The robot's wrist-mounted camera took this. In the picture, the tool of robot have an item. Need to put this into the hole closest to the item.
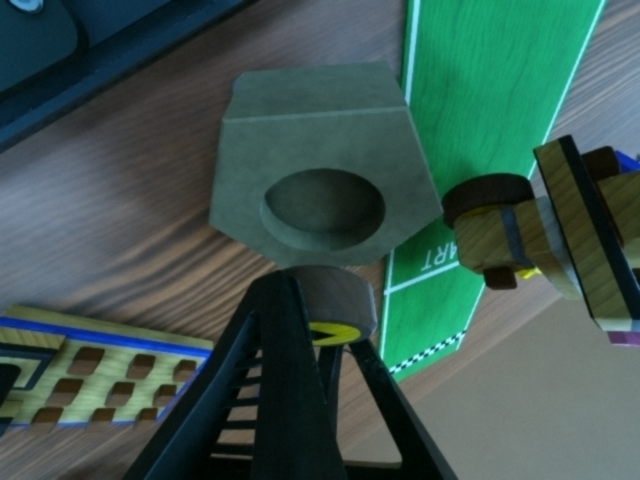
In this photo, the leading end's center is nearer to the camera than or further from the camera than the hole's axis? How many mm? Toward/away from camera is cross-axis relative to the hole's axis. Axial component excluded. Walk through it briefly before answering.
Leading end at (314, 289), hole at (322, 219)
Gap along the axis ≈ 21.8 mm
Pushed straight in, it lands at (314, 249)
Its miss has a component of 30.0 px further from the camera
Scale that way ≈ 1.25 px/mm
Offset = 30.0 / 1.25 = 24.0 mm
Answer: further, 24.0 mm
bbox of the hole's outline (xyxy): [260, 168, 385, 251]
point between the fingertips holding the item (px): (311, 297)
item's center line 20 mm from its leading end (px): (313, 335)
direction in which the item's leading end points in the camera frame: [-0.01, -0.82, 0.58]
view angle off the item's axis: 67°
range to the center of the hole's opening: 9.8 cm
